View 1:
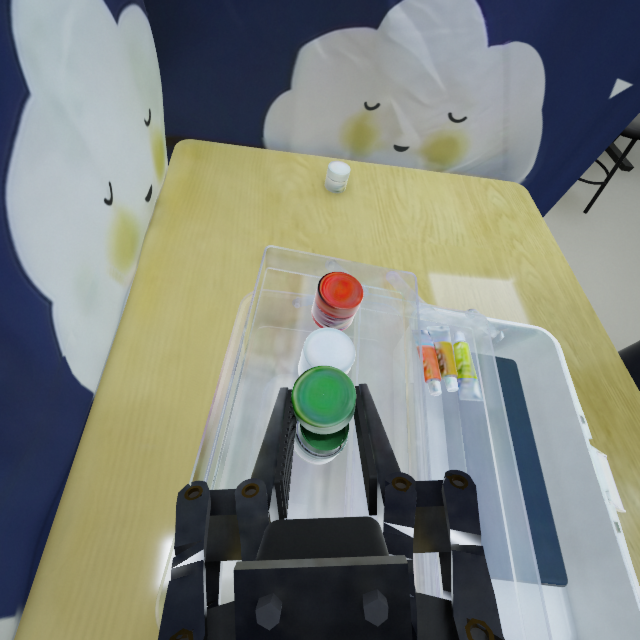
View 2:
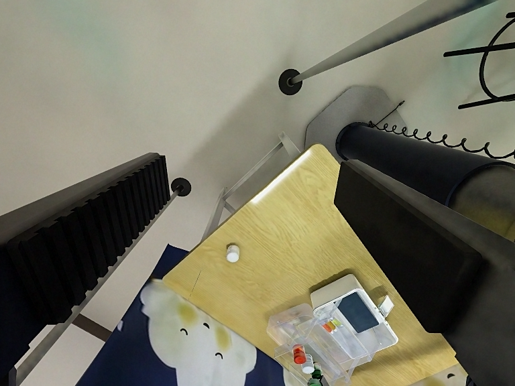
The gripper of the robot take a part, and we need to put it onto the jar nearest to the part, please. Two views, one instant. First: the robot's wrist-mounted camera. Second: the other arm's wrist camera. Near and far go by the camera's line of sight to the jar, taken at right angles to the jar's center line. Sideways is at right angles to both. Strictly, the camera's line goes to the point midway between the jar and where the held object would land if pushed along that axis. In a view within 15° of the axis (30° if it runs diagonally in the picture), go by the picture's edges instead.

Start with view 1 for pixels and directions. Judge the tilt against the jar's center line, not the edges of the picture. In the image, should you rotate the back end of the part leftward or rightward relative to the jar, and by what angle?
Rightward, 11°

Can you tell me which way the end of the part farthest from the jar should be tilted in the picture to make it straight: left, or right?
Right

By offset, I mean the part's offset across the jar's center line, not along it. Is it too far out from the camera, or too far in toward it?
Too far out from the camera, 5 mm.

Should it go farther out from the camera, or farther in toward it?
Farther in toward the camera, 5 mm.

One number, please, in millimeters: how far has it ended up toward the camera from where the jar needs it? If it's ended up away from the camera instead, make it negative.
-5 mm

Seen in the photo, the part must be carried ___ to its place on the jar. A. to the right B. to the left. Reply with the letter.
A
